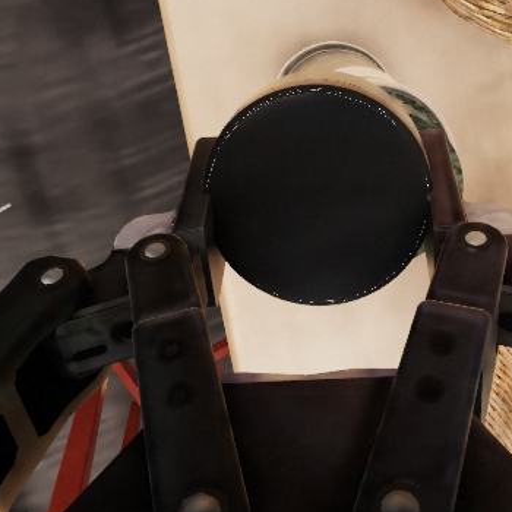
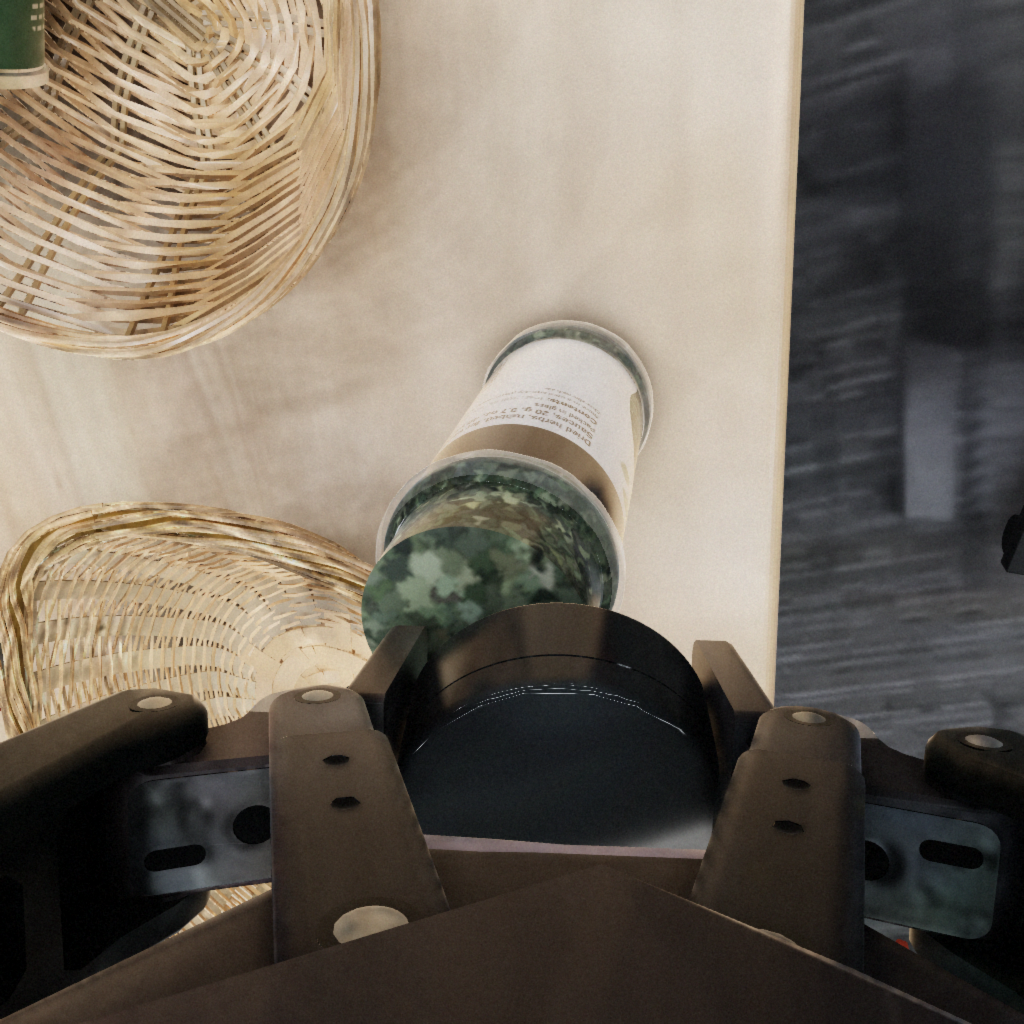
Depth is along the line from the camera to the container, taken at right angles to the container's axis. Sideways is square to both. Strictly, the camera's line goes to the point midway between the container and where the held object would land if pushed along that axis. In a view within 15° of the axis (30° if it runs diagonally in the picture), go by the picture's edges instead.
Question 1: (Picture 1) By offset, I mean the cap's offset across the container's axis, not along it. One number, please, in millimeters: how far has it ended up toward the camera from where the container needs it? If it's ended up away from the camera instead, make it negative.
+15 mm
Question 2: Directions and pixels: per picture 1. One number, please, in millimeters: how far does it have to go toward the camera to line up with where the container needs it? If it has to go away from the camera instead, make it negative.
-15 mm
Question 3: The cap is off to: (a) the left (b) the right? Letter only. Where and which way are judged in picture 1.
a
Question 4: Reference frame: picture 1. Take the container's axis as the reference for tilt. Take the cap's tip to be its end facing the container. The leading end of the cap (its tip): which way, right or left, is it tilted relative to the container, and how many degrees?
Right, 8°
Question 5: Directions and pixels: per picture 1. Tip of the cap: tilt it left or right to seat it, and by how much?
Left by 8°
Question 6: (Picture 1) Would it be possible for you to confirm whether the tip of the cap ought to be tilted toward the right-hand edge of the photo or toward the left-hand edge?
It ought to be tilted toward the left-hand edge.
